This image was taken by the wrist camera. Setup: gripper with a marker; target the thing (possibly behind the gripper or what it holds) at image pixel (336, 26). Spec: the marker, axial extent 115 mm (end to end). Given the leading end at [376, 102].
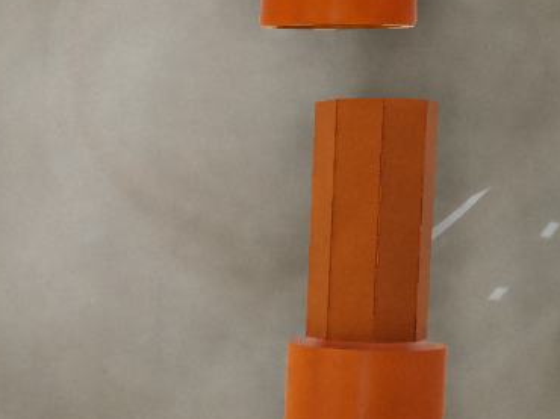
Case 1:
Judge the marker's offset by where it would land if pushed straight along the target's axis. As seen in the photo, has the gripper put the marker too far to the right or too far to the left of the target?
It has put it too far to the right.

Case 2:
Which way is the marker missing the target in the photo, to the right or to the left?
It's missing it to the right.

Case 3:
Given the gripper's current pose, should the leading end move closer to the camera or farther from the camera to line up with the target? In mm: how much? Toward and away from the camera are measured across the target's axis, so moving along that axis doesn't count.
Unclear from this view: somewhere between 7.0 mm closer and 12.0 mm farther. I'd look again from closer, or from another side.

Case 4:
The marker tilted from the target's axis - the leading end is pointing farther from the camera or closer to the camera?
Farther

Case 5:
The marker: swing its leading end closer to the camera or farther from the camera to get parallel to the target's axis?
Closer

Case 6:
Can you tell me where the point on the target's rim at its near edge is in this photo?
[335, 24]

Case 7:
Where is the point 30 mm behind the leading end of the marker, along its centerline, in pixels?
[364, 369]

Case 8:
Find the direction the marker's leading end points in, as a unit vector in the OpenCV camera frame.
[0.02, -0.99, -0.13]

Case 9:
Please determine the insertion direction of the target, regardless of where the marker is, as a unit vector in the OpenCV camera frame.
[0.00, -0.98, -0.21]

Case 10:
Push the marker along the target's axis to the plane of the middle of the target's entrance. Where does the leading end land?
[380, 24]

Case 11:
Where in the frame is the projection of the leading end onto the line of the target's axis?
[333, 101]

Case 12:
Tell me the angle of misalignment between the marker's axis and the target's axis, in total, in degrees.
5.1°
